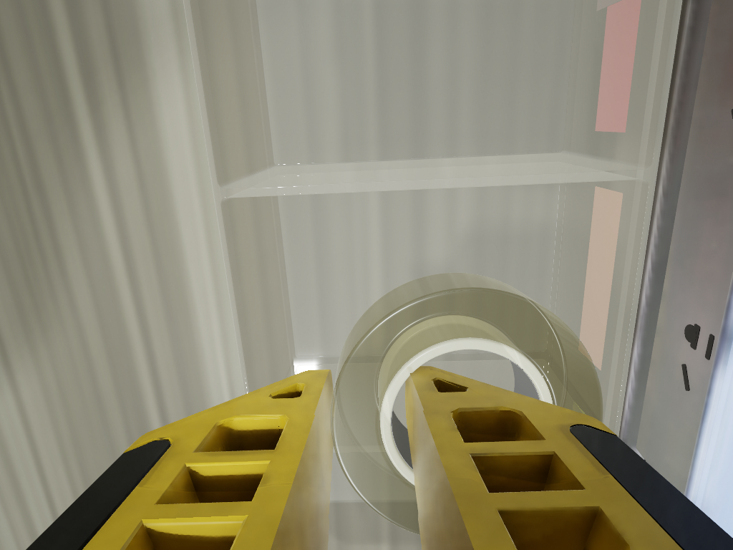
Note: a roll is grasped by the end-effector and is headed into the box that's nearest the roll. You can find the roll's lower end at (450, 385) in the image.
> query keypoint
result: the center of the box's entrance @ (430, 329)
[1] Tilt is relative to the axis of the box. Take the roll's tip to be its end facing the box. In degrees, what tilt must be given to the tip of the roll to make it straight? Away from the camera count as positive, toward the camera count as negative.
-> -7°
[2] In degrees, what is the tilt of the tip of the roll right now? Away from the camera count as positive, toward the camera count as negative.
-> +7°
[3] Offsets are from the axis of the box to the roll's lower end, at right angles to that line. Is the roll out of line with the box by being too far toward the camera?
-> No
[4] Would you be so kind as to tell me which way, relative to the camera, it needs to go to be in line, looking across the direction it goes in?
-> Toward the camera
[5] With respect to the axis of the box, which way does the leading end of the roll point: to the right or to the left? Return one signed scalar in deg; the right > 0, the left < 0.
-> -5
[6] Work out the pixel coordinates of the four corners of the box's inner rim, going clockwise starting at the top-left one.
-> (218, 197), (651, 177), (613, 443), (256, 448)
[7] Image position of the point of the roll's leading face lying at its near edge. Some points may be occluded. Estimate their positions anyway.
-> (425, 275)
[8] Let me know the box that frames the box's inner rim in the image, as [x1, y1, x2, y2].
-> [218, 177, 651, 448]
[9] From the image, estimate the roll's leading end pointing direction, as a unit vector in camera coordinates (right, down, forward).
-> [0.00, -0.18, 0.98]
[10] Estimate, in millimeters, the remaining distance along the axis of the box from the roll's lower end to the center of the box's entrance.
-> 7.5 mm
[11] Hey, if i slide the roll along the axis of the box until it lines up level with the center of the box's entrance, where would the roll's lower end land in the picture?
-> (447, 368)
